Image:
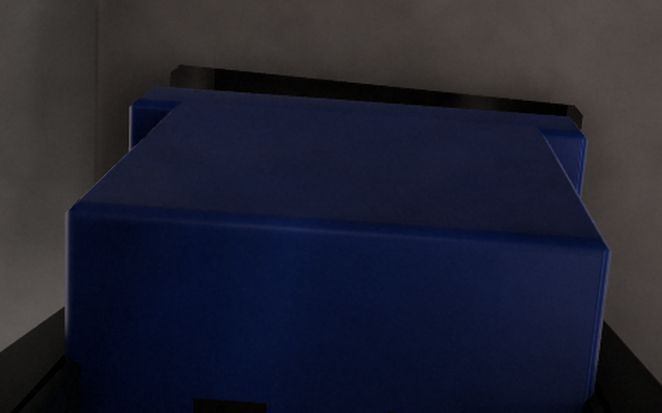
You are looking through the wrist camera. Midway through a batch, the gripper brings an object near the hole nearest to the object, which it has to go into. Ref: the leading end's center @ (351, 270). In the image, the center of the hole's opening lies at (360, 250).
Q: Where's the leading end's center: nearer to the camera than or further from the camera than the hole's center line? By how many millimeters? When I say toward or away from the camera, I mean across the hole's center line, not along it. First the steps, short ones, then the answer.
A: Leading end at (351, 270), hole at (360, 250)
Gap along the axis ≈ 8.5 mm
Pushed straight in, it lands at (360, 244)
Its miss has a component of 5.7 px nearer to the camera
Scale that way ≈ 6.63 px/mm
Offset = 5.7 / 6.63 = 0.9 mm
Final answer: 0.9 mm nearer
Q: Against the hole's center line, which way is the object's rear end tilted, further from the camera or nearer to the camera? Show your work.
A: If it were straight, the object would be seen about 26° from end-on
It's seen about 24° from end-on
Its rear end leans 26 - 24 = 2° nearer to the camera, so its leading end points further from the camera
Final answer: Nearer
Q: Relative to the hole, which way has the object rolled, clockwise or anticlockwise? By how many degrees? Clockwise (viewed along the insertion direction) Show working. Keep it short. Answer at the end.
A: Across its leading end, its midline runs from (144, 255) to (557, 284)
Matched to the hole, that would run from (144, 253) to (556, 286)
So it's rolled about 0°
Final answer: 0 deg
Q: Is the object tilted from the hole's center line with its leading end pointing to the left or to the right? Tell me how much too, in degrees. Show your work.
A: Leading end at (351, 270)
30 mm back along its center line: (334, 393)
If it were straight, that would be at (303, 396)
The difference has a component of 27.6 px to the right
At about 10.13 px/mm, that's 27.6 / 10.13 = 2.7 mm
Its rear end leans asin(2.7 / 30) = 5° that way, so its leading end points to the left
Final answer: 5 deg left
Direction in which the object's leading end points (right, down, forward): [0.00, -0.20, 0.98]
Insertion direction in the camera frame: [0.11, -0.21, 0.97]
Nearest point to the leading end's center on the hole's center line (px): (351, 276)
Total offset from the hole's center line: 0.9 mm
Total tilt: 6 deg
